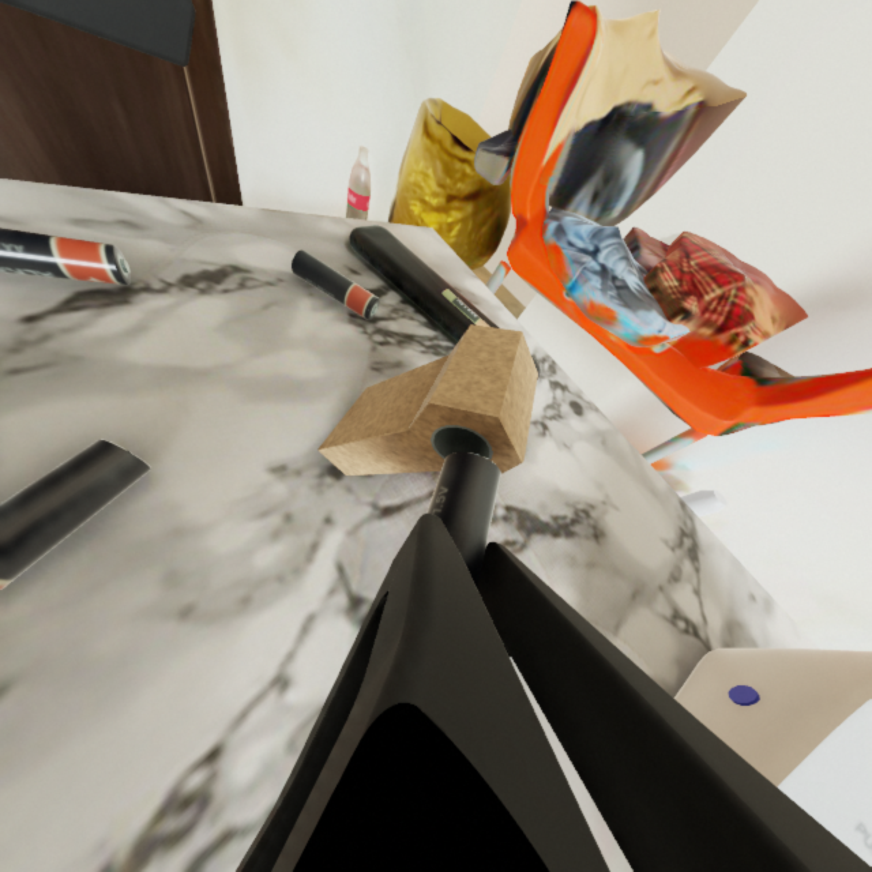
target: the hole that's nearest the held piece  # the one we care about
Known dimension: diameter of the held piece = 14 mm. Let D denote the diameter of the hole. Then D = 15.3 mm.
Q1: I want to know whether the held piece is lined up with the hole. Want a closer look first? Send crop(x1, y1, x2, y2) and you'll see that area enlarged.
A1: crop(390, 380, 560, 550)
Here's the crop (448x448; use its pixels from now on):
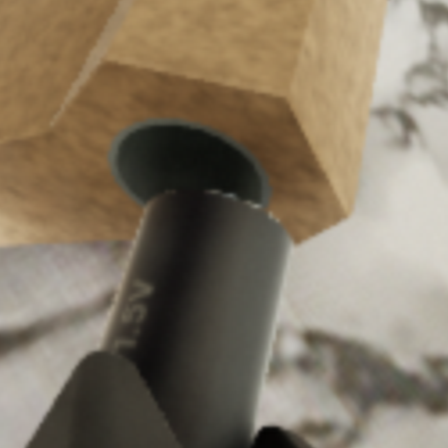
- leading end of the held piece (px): (218, 226)
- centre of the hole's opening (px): (187, 178)
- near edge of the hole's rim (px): (201, 129)
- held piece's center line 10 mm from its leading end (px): (191, 326)
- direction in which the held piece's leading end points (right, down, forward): [0.31, -0.81, 0.50]
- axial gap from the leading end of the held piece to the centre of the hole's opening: 6 mm
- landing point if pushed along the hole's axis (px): (232, 181)
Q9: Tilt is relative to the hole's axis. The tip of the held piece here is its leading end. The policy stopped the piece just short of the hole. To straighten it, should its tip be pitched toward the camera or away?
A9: Its tip should be pitched away from the camera.
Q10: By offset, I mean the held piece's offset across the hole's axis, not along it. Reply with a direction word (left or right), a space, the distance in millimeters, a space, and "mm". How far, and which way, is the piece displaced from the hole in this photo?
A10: right 4 mm
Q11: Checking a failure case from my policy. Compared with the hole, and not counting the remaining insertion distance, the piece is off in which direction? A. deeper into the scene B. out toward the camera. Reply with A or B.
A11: B
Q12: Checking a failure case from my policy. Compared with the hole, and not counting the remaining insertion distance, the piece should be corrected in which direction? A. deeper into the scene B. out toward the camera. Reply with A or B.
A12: A
